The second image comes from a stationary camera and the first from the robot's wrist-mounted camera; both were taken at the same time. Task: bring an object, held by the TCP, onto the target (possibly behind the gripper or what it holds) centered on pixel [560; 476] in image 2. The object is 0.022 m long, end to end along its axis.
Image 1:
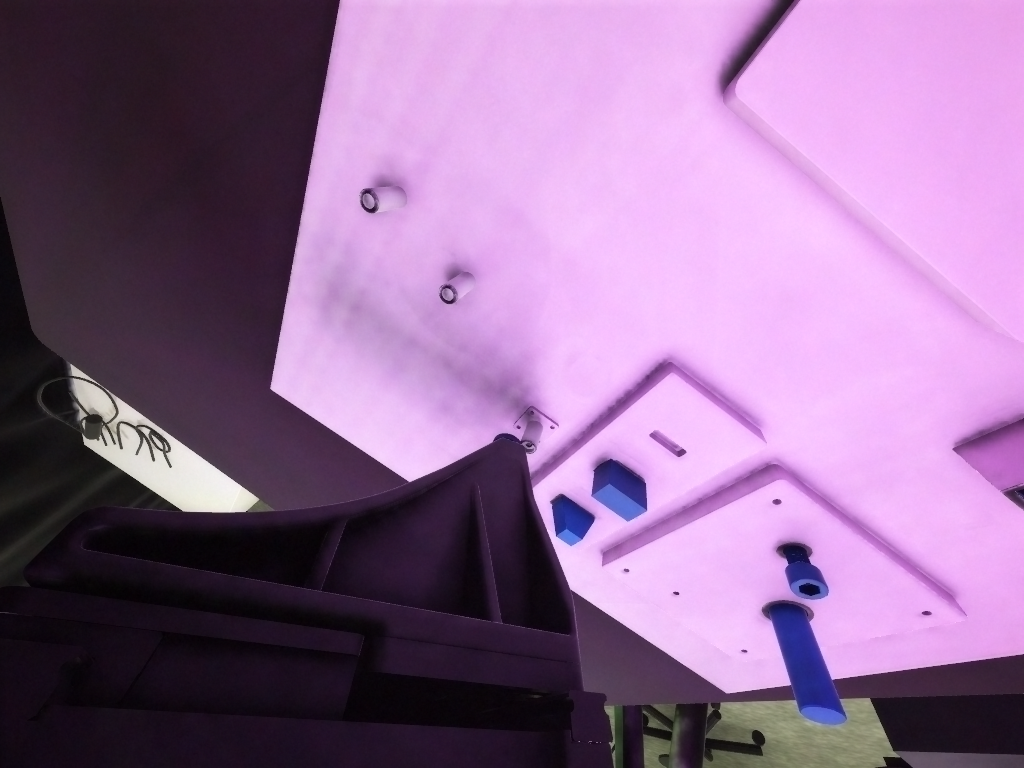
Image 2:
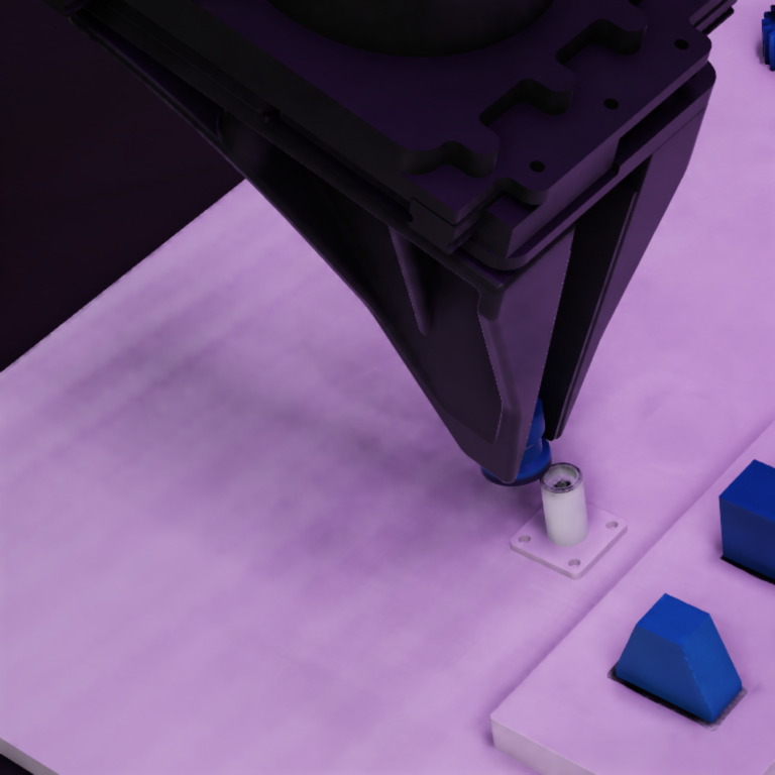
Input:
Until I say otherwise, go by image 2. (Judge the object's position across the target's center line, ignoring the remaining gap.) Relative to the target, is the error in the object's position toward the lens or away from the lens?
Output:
Away from the lens
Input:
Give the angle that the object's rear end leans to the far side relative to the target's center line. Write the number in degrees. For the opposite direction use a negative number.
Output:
1
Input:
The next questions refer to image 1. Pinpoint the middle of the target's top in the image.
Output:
(527, 447)
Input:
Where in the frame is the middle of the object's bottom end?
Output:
(508, 444)
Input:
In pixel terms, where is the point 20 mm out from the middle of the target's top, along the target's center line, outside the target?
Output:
(515, 479)
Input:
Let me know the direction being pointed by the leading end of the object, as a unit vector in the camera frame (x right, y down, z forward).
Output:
[0.28, -0.49, 0.82]
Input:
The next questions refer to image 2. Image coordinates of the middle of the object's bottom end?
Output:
(516, 463)
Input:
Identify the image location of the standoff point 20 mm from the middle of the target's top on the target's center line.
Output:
(550, 399)
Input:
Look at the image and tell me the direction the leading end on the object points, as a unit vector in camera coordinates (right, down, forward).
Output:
[0.14, 0.76, 0.63]
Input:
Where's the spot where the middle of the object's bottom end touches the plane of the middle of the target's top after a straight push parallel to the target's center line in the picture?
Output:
(517, 472)
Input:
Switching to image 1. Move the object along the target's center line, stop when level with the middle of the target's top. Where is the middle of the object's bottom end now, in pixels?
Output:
(509, 441)
